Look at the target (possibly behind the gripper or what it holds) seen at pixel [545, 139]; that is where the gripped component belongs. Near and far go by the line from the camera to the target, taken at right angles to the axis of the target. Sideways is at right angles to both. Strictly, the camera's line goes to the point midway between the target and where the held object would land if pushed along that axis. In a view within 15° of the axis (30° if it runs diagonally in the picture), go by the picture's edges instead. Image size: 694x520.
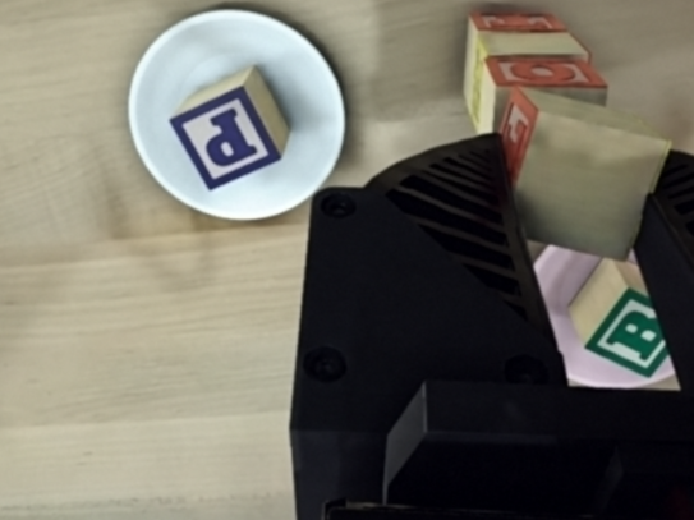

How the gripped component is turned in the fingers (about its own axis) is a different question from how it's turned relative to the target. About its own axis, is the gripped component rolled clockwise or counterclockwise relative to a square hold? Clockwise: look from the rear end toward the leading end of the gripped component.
clockwise
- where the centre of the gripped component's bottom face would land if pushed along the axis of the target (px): (546, 139)
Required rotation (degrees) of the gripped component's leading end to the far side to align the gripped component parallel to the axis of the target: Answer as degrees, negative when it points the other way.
-4
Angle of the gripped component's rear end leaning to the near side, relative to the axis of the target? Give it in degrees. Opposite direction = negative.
4
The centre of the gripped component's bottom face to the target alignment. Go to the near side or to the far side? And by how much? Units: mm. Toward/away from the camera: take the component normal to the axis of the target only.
0.0 mm
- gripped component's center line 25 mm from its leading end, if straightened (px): (575, 192)
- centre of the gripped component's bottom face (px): (554, 154)
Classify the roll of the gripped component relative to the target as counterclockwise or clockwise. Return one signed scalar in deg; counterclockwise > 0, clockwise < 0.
-13
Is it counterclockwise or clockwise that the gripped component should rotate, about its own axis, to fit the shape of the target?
counterclockwise
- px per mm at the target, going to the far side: 3.5
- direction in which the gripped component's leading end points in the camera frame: [0.04, -0.31, 0.95]
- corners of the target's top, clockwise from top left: (494, 82), (609, 84), (594, 193), (486, 191)
